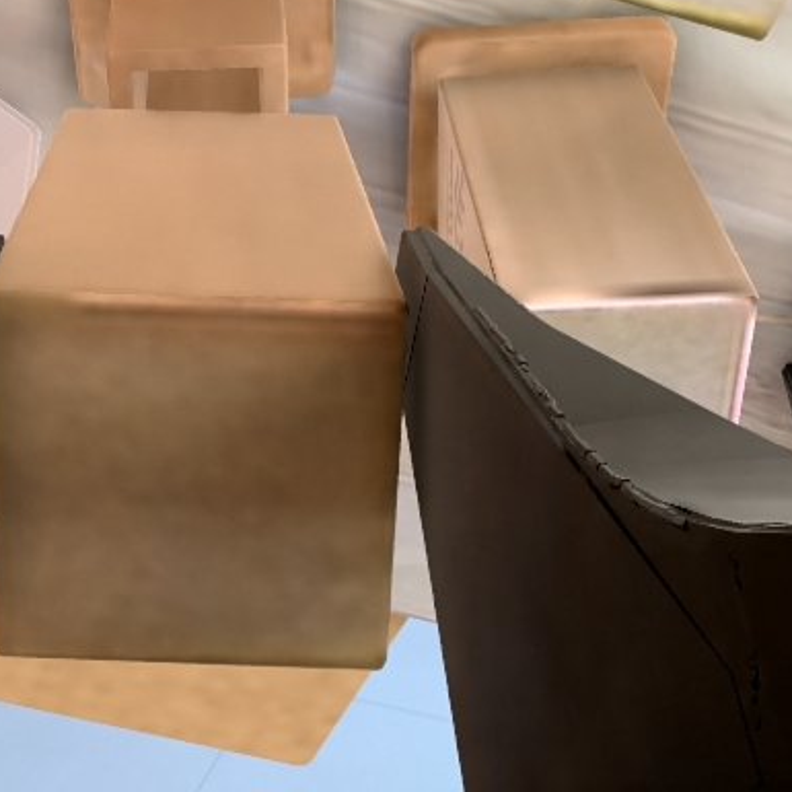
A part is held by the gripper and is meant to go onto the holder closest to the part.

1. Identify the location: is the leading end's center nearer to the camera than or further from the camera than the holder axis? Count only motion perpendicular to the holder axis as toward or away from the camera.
further
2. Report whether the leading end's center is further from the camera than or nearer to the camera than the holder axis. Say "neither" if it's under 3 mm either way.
neither
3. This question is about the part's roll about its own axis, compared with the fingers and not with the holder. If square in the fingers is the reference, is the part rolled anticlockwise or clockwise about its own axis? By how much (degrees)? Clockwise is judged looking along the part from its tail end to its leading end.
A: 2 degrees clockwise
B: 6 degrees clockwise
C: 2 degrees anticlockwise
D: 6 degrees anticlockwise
A
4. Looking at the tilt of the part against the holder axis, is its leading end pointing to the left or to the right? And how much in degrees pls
0 degrees
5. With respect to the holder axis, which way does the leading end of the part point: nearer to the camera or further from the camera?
further
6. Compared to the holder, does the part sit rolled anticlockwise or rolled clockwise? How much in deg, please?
clockwise, 4 degrees
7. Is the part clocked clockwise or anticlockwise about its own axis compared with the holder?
clockwise
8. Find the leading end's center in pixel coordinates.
(199, 241)
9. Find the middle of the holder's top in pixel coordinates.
(199, 123)
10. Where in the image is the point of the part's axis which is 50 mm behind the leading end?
(196, 375)
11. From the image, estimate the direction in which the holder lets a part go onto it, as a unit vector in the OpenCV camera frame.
[0.01, -0.54, 0.84]
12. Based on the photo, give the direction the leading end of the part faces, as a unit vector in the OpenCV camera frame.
[0.02, -0.25, 0.97]
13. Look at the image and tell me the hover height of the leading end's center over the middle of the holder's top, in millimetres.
31.5 mm
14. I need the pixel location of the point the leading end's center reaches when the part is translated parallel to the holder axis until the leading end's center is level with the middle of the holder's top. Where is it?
(200, 133)
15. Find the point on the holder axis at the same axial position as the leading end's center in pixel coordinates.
(198, 231)
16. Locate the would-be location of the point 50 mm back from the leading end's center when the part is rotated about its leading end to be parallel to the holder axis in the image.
(196, 482)
